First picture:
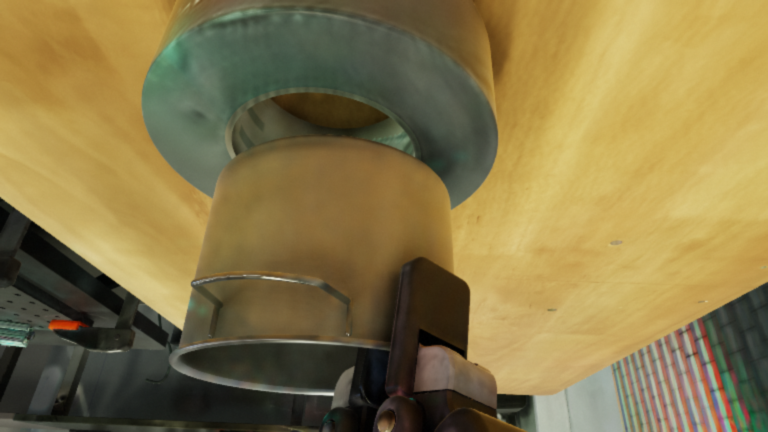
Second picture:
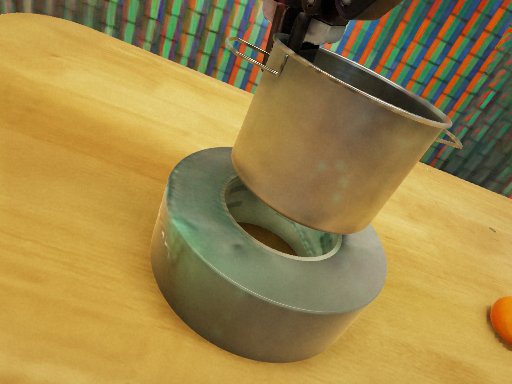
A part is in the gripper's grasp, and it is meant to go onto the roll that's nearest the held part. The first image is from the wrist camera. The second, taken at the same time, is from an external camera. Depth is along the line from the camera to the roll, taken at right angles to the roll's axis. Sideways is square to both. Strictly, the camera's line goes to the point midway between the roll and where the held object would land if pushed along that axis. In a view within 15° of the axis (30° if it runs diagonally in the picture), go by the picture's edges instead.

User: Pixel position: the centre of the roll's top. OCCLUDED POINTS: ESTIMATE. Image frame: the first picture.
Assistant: (324, 157)
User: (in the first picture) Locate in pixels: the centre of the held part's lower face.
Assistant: (335, 199)
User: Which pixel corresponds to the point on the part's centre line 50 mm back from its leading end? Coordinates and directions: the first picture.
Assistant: (326, 322)
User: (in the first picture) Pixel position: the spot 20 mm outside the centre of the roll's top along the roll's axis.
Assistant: (319, 198)
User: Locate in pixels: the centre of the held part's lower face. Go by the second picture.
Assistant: (300, 183)
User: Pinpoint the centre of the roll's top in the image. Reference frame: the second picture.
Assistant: (282, 210)
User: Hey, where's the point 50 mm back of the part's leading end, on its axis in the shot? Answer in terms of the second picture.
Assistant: (343, 108)
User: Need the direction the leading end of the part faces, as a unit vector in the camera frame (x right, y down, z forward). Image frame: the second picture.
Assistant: [-0.38, 0.78, 0.50]
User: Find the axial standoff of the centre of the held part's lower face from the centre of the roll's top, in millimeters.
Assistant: 18.2 mm
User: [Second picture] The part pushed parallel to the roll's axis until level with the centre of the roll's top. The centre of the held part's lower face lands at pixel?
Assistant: (288, 206)
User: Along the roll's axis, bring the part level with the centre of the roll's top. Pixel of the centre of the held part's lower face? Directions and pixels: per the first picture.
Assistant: (339, 162)
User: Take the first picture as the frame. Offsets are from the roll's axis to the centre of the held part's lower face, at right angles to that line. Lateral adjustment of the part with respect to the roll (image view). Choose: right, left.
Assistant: Left
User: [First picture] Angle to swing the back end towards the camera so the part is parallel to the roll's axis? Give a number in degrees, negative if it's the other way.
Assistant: +1
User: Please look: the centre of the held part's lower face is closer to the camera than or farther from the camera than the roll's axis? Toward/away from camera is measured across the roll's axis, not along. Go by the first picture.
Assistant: Farther
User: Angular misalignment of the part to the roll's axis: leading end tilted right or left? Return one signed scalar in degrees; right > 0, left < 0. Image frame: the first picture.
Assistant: -2
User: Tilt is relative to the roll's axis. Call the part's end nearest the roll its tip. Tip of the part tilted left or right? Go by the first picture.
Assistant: Left
